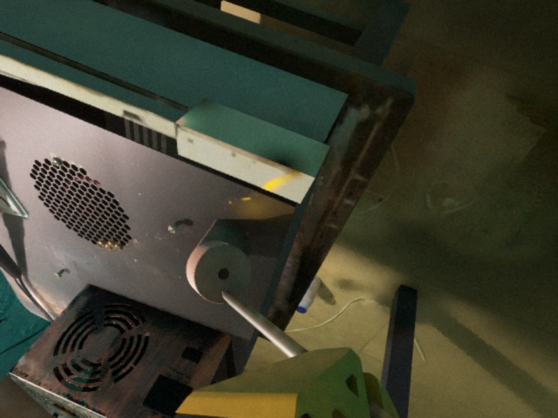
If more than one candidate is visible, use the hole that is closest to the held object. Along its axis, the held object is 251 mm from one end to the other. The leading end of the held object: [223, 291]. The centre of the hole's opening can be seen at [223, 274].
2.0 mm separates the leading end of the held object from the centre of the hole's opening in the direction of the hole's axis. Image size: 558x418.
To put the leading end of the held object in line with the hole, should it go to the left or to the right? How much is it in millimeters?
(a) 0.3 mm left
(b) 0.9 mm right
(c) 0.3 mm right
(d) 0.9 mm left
b
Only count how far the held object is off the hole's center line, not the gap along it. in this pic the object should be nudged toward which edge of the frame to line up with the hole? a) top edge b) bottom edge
a
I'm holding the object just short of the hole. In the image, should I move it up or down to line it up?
up
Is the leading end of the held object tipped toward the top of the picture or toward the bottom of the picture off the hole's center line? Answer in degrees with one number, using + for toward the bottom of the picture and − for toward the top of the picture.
-1
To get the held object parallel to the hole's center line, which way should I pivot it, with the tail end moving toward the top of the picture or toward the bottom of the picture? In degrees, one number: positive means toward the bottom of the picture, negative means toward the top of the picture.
-1
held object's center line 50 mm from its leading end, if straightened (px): [263, 323]
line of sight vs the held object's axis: 24°
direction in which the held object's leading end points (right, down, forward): [-0.44, -0.05, 0.89]
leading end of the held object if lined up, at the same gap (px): [225, 274]
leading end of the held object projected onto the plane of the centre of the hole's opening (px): [222, 290]
